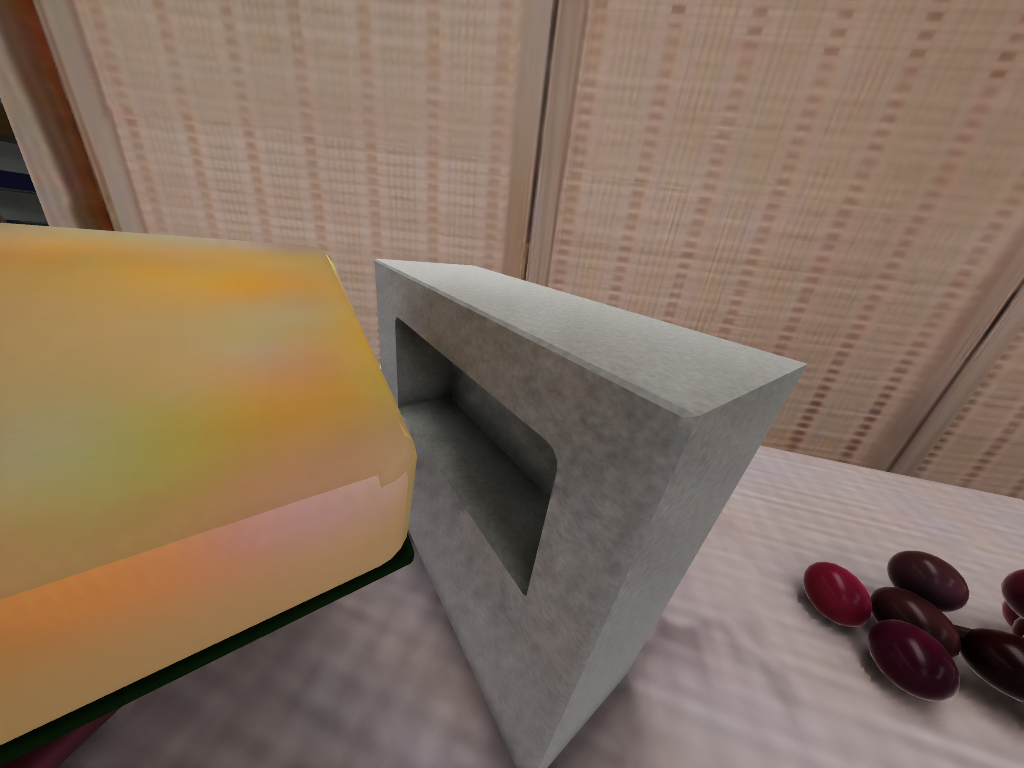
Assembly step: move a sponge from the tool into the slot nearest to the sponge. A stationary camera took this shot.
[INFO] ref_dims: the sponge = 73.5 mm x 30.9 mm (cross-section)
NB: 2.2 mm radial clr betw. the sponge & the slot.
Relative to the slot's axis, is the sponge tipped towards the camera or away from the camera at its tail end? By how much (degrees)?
Away, 1 deg

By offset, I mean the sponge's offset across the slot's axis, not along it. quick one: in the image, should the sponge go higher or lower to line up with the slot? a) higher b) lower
b

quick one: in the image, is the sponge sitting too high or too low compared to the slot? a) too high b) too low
a

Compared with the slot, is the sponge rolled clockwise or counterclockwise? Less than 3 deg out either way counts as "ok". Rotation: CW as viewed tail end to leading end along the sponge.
Clockwise

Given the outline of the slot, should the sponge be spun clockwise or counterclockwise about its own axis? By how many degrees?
Counterclockwise, 16 deg

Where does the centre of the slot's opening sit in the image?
(443, 420)

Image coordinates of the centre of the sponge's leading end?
(364, 377)

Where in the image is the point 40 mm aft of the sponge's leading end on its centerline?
(78, 417)

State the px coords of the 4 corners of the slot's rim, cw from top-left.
(394, 314), (561, 452), (525, 598), (398, 408)

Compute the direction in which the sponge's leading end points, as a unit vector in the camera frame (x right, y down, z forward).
[0.81, -0.16, 0.56]

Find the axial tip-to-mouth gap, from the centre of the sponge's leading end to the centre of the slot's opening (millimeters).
17 mm

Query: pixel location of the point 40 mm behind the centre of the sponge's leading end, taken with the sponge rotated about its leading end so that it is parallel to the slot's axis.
(76, 416)

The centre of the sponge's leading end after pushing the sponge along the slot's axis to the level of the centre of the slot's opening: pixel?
(435, 367)

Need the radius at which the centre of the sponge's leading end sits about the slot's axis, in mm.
14 mm
